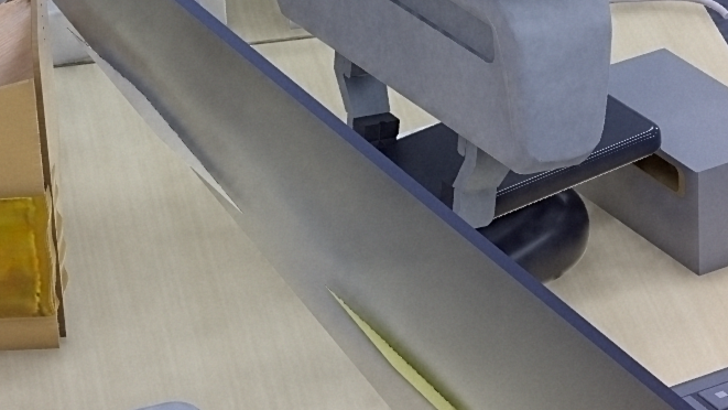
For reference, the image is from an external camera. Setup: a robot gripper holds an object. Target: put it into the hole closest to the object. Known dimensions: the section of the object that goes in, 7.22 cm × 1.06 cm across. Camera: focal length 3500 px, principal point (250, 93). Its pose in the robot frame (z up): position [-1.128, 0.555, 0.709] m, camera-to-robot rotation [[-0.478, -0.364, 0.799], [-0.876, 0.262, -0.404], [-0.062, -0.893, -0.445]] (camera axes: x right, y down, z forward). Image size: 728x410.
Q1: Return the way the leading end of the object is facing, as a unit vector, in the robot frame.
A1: [0.02, -1.00, 0.06]
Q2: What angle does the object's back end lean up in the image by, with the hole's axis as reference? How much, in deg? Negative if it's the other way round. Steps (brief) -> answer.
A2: Leading end at (620, 107)
50 mm back along its center line: (525, 146)
If it were straight, that would be at (523, 138)
The difference has a component of 7.7 px down in the image
At about 2.34 px/mm, that's 7.7 / 2.34 = 3.3 mm
Its back end leans asin(3.3 / 50) = 4° that way, so its leading end points up in the image
Final answer: -4
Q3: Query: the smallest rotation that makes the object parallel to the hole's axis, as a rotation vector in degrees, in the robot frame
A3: [4, 0, -1]
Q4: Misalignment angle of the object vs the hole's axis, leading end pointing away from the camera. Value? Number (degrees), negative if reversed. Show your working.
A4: Leading end at (620, 107)
50 mm back along its center line: (525, 146)
If it were straight, that would be at (523, 138)
The difference has a component of 0.6 px away from the camera
At about 1.1 px/mm, that's 0.6 / 1.1 = 0.5 mm
Its back end leans asin(0.5 / 50) = 1° that way, so its leading end points towards the camera
Final answer: -1
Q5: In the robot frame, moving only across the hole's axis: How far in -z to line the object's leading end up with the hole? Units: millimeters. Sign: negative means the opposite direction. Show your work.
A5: Move down in the image ≈ 18.5 mm, along [-0.53, 0.00, -0.85]
Move away from the camera ≈ 8.4 mm, along [0.85, 0.00, -0.53]
z: 18.5 × -0.85 + 8.4 × -0.53 = -20.2 mm
Final answer: 20.2
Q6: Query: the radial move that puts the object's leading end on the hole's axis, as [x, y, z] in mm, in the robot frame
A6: [-2.6, 0.0, -20.1]
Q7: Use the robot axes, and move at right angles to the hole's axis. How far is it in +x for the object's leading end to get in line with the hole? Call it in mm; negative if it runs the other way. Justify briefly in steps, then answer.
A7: Move down in the image ≈ 18.5 mm, along [-0.53, 0.00, -0.85]
Move away from the camera ≈ 8.4 mm, along [0.85, 0.00, -0.53]
x: 18.5 × -0.53 + 8.4 × 0.85 = -2.7 mm
Final answer: -2.7
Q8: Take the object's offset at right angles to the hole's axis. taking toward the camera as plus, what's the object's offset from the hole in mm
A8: +8.4 mm
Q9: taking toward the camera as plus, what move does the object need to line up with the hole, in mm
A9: -8.4 mm
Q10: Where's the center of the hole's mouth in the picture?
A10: (630, 149)
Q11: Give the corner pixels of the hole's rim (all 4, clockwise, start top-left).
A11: (582, 105), (678, 169), (679, 194), (583, 130)
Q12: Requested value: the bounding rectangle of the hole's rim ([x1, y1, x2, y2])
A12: [582, 105, 679, 194]
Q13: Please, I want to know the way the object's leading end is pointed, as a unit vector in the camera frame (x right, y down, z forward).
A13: [0.86, -0.33, 0.40]
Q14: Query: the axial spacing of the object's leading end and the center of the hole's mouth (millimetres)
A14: 2.8
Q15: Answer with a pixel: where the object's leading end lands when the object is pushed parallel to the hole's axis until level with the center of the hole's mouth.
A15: (626, 106)
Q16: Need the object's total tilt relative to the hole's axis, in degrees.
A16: 4
